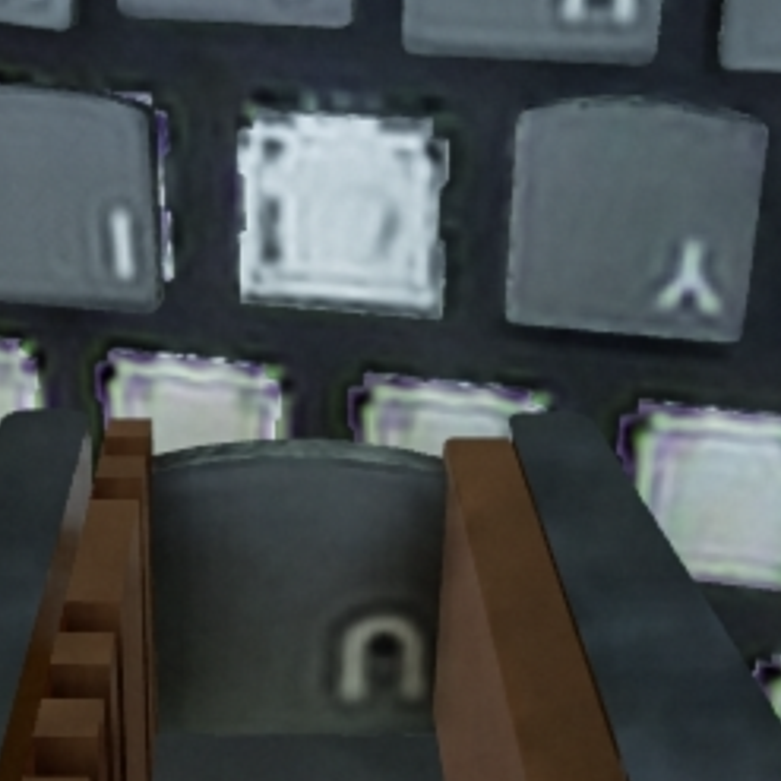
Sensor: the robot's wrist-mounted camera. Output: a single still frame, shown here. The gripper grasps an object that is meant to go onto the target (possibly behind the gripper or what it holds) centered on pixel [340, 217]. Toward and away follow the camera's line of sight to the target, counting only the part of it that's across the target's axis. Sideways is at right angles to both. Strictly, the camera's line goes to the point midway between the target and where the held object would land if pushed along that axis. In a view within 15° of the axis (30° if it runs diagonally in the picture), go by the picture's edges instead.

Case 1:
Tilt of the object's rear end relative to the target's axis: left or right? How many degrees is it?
Right, 13°
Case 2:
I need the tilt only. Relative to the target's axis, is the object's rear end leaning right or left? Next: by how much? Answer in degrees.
Right, 13°
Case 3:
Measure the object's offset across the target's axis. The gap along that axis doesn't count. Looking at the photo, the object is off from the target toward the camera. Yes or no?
No
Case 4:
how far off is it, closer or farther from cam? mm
farther, 4.5 mm
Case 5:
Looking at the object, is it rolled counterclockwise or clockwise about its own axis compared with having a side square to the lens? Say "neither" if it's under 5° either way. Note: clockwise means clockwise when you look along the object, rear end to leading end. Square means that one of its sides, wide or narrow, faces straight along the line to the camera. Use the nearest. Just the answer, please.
neither
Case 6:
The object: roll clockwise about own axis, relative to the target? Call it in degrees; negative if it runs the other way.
1
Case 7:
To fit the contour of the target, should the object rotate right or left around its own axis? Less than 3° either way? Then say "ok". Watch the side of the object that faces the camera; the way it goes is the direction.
ok
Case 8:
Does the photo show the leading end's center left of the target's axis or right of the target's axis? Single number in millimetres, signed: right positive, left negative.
8.2
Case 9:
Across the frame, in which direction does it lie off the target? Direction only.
right
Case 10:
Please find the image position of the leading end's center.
(296, 581)
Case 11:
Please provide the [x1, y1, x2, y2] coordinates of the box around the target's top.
[237, 111, 448, 321]
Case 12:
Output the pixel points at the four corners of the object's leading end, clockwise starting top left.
(133, 437), (465, 440), (445, 713), (140, 711)
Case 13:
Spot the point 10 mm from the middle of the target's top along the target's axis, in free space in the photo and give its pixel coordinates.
(304, 266)
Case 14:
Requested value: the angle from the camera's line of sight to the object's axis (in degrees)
32°
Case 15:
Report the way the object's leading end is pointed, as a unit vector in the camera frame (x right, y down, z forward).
[-0.02, -0.41, 0.91]
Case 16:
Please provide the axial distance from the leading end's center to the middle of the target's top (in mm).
33.0 mm
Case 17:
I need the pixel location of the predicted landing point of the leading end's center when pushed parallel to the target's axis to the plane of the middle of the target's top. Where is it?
(414, 334)
